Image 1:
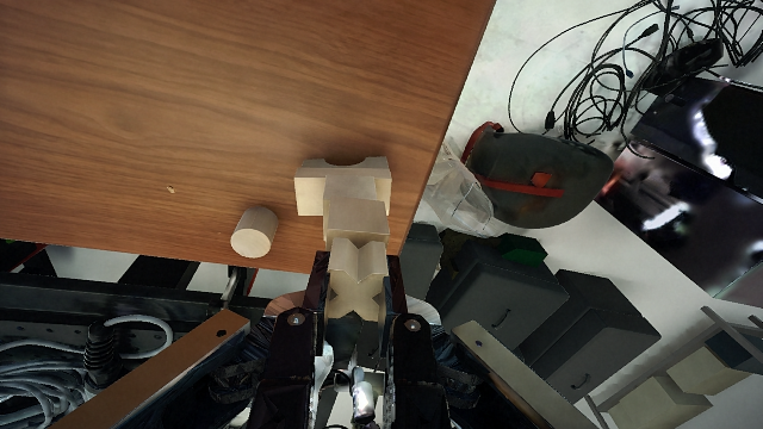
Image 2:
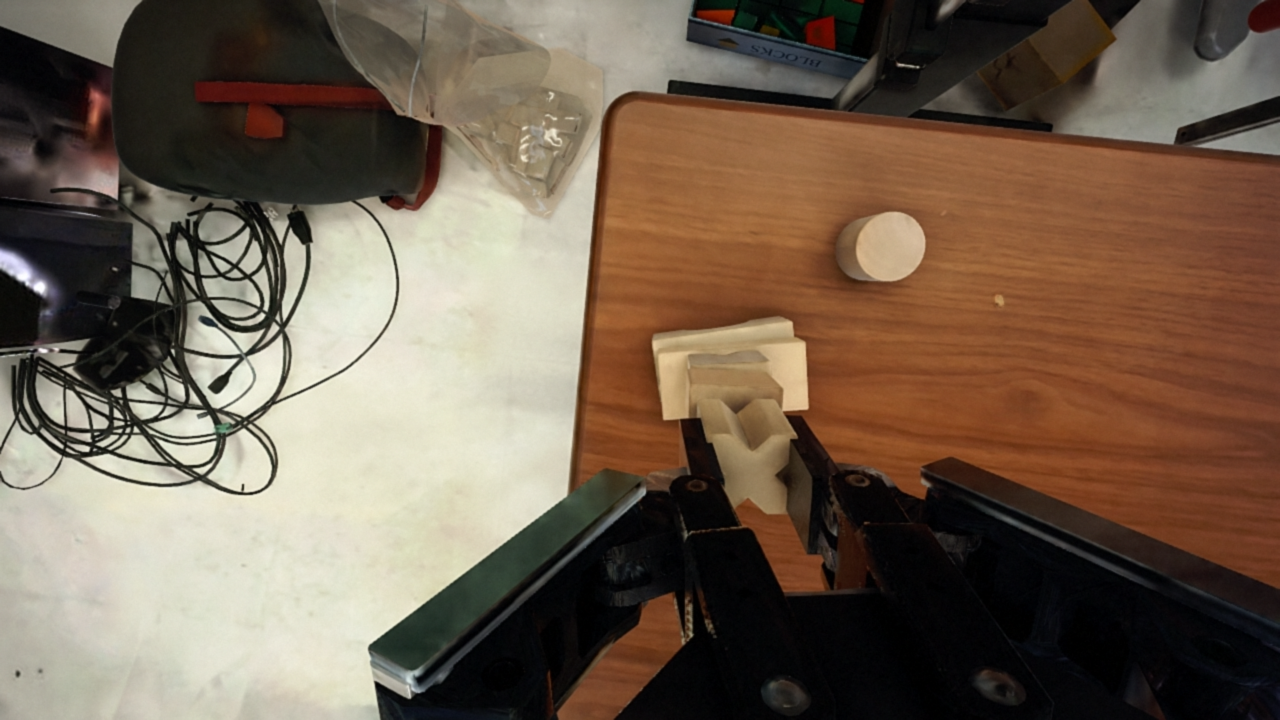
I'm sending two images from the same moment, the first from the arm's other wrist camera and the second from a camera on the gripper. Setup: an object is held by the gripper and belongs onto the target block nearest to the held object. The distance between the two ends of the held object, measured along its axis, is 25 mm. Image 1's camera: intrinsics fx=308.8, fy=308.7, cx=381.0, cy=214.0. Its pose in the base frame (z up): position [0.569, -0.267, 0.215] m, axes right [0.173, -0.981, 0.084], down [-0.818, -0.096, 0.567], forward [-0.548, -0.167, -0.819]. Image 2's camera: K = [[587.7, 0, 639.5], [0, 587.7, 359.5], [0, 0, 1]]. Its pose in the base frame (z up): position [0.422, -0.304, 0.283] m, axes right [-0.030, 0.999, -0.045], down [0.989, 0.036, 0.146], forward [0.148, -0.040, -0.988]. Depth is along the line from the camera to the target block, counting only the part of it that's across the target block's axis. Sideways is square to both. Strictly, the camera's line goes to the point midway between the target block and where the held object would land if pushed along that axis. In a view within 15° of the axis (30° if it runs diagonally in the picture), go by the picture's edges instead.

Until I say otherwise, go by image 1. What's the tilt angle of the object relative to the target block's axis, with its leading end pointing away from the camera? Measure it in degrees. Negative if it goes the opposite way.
10
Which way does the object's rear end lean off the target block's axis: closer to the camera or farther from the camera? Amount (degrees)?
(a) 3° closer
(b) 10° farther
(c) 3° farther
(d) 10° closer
d
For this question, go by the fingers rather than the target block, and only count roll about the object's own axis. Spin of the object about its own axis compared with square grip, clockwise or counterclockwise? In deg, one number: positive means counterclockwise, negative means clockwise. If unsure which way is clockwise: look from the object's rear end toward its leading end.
-2
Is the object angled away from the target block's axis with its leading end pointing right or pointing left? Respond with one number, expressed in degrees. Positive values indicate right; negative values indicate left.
2
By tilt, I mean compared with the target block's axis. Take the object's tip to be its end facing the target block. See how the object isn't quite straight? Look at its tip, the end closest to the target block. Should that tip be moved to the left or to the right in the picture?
Left
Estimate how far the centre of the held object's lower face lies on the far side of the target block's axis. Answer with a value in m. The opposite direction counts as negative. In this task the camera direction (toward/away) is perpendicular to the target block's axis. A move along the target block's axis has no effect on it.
0.0000
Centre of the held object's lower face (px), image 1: (356, 261)
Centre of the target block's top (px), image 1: (355, 255)
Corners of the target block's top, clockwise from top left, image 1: (326, 228), (391, 234), (380, 278), (322, 274)
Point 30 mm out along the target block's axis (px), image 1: (356, 306)
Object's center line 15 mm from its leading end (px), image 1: (355, 281)
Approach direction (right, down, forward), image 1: [-0.08, -0.57, 0.82]
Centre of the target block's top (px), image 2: (734, 430)
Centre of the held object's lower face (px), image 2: (734, 434)
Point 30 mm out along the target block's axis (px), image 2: (747, 461)
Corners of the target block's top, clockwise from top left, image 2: (689, 383), (784, 387), (778, 477), (685, 473)
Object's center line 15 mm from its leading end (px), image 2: (743, 457)
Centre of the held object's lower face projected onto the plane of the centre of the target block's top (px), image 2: (732, 431)
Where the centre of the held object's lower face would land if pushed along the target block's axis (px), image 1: (356, 255)
